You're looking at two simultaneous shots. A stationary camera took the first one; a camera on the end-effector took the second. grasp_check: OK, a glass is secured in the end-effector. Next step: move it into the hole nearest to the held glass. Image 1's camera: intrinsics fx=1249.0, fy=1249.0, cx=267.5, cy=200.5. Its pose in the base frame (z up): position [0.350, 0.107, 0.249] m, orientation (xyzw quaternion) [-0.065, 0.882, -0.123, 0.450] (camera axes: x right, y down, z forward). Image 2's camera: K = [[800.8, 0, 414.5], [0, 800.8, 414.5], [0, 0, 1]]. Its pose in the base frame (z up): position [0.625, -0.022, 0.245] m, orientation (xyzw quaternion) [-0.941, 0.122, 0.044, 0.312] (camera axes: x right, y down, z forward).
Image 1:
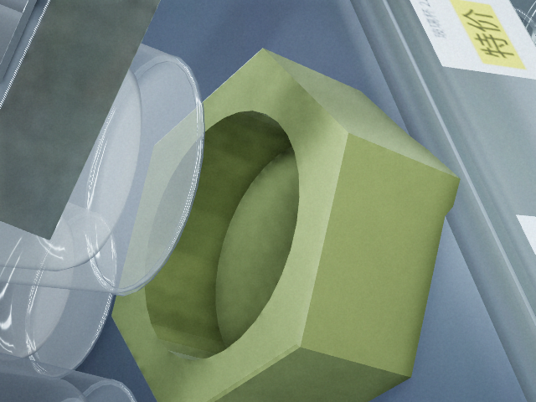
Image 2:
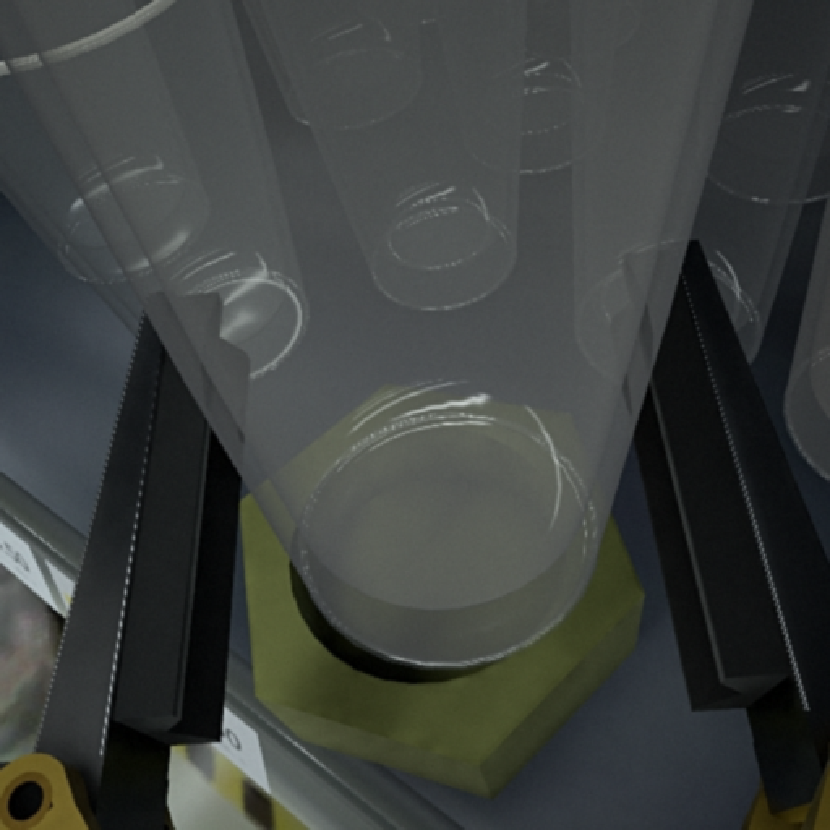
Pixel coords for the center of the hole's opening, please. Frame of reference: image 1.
[216, 233]
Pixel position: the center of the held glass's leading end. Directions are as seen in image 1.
[146, 176]
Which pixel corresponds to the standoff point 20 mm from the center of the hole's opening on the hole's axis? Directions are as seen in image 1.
[151, 212]
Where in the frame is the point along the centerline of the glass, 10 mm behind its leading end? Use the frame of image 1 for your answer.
[111, 167]
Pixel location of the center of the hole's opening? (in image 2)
[424, 543]
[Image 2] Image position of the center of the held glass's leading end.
[447, 530]
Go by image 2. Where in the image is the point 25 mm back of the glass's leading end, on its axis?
[438, 457]
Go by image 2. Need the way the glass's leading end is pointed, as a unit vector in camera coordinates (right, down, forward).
[0.10, 0.65, 0.76]
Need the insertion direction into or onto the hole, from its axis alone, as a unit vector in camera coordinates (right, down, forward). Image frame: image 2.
[0.16, 0.58, 0.80]
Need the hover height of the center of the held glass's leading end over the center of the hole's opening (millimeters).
21
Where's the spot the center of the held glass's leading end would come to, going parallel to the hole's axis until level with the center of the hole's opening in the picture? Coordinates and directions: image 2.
[458, 571]
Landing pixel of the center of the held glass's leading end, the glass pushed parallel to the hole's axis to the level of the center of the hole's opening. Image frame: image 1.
[212, 198]
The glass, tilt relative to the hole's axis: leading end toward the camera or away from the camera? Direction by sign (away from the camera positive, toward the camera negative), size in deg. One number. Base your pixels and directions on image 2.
-4
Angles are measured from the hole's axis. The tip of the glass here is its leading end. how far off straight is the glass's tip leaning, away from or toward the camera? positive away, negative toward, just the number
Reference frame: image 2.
-4°
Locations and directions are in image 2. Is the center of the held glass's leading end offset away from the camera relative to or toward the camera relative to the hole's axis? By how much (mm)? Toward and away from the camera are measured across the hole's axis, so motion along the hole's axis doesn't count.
10 mm toward
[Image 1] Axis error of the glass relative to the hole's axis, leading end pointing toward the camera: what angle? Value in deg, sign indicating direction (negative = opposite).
+4
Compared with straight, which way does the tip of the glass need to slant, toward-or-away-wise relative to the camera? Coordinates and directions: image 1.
Away from the camera
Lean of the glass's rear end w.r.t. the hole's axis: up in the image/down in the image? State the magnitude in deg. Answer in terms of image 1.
5° down
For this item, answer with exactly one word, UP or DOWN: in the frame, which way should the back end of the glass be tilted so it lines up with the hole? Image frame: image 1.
UP
